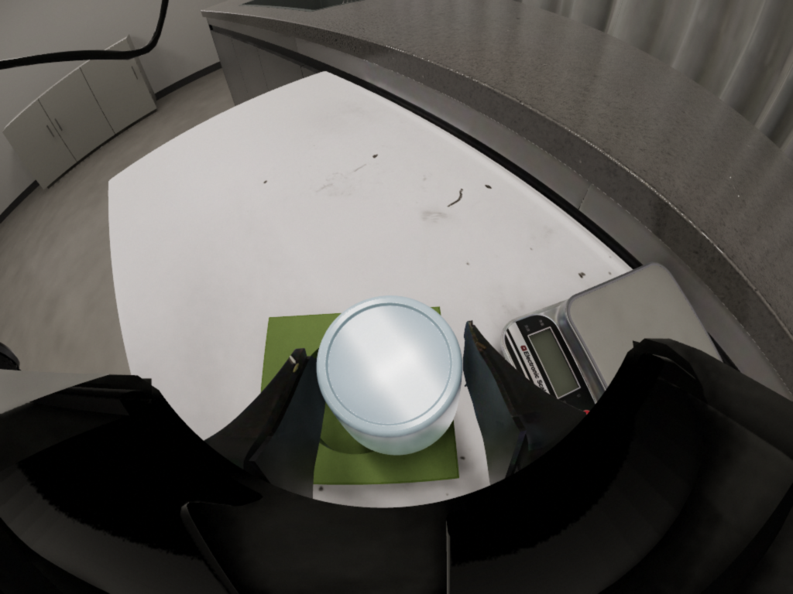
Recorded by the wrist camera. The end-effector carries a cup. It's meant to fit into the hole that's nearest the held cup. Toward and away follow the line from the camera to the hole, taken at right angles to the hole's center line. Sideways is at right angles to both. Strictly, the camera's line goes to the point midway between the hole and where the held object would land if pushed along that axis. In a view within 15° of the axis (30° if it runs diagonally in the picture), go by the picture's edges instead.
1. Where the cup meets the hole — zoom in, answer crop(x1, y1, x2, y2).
crop(190, 294, 490, 594)
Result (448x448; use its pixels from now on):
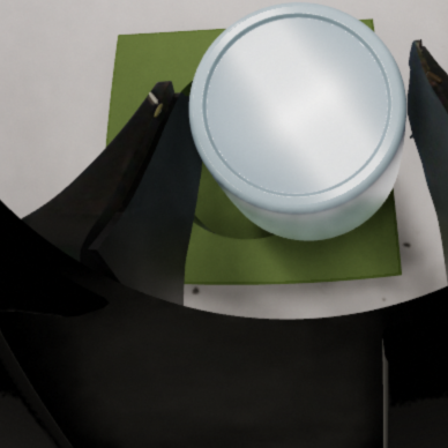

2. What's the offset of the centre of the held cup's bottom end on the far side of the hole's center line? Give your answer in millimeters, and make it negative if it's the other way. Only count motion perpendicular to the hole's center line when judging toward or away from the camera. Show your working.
Leading end at [308, 146], hole at [246, 145]
Gap along the axis ≈ 12.7 mm
Pushed straight in, it lands at [309, 154]
Its miss has a component of 29.5 px nearer to the camera
Scale that way ≈ 2.24 px/mm
Offset = 29.5 / 2.24 = 13.2 mm
=> -13.2

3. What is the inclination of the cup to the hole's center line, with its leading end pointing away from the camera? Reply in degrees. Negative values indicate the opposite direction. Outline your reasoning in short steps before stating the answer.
If it were straight, the cup would be seen about 15° from end-on
It's seen about 8° from end-on
Its upper end leans 15 - 8 = 7° nearer to the camera, so its leading end points further from the camera
=> +7
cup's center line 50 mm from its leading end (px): [302, 124]
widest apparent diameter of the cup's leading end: 185 px
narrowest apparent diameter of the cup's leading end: 182 px
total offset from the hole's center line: 27.2 mm
